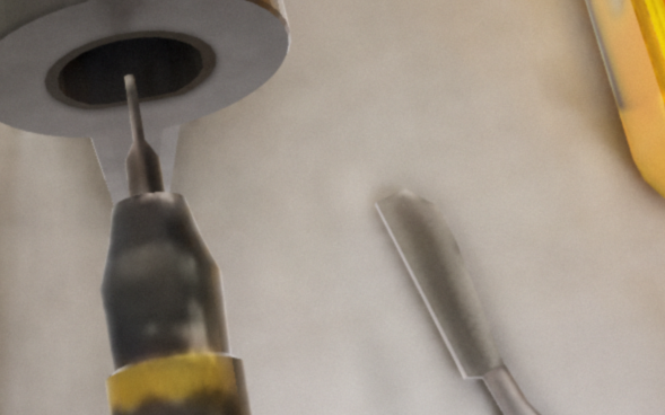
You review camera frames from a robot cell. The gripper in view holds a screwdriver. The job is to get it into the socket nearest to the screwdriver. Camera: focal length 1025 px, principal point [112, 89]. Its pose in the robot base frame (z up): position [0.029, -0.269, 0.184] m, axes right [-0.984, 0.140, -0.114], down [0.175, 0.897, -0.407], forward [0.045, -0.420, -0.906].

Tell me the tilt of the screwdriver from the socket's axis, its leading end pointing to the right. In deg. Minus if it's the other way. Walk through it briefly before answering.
Leading end at [129, 76]
30 mm back along its center line: [165, 318]
If it were straight, that would be at [169, 317]
The difference has a component of 3.6 px to the left
At about 9.03 px/mm, that's 3.6 / 9.03 = 0.4 mm
Its tail end leans asin(0.4 / 30) = 1° that way, so its leading end points to the right
=> 1
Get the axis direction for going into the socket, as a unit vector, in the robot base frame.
[0.00, -1.00, 0.00]
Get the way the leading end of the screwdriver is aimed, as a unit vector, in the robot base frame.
[-0.01, -1.00, 0.00]
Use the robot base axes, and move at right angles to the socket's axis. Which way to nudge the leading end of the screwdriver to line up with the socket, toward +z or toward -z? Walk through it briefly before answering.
Move to the right ≈ 0.2 mm, along [-1.00, 0.00, -0.03]
Move away from the viewer ≈ 2.3 mm, along [0.03, 0.00, -1.00]
z: 0.2 × -0.03 + 2.3 × -1.0 = -2.3 mm
=> -z
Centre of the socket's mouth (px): [130, 73]
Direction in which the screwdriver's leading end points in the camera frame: [-0.13, -0.90, 0.42]
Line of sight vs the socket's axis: 64°
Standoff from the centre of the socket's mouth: 1.5 mm
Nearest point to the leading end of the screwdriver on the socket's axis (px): [132, 84]
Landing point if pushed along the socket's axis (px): [127, 66]
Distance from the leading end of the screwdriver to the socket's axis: 2.4 mm
